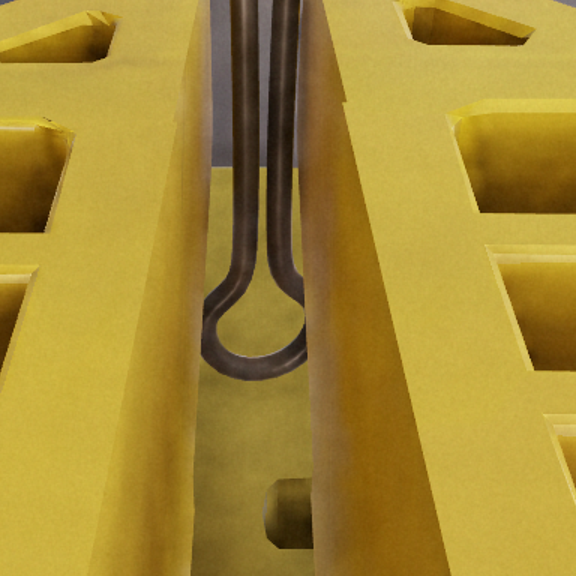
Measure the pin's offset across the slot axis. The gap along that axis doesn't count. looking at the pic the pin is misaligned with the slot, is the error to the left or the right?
to the left
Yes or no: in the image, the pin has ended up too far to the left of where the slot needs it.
Yes
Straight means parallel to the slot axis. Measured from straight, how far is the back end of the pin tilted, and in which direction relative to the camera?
18°, away from the camera
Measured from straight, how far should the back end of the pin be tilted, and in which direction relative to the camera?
18°, toward the camera
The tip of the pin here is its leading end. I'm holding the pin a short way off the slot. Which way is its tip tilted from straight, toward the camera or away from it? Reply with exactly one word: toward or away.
toward
